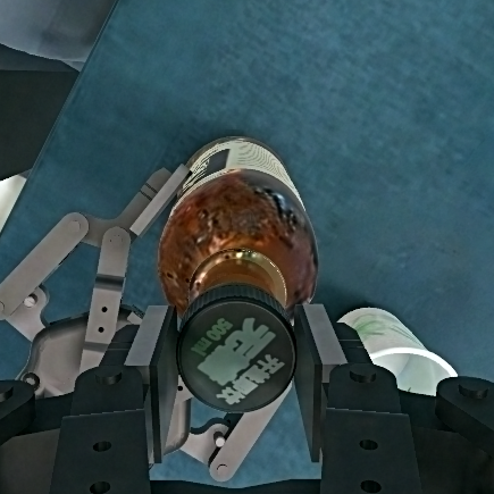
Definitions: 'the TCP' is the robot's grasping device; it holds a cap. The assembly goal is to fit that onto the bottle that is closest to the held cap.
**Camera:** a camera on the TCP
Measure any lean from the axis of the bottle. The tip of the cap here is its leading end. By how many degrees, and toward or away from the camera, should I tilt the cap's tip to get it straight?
6.9 degrees, toward the camera.
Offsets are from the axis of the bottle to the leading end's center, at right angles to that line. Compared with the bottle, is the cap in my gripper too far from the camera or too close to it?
It's too close to the camera.
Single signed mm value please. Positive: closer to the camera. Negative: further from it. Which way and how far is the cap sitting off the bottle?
2.5
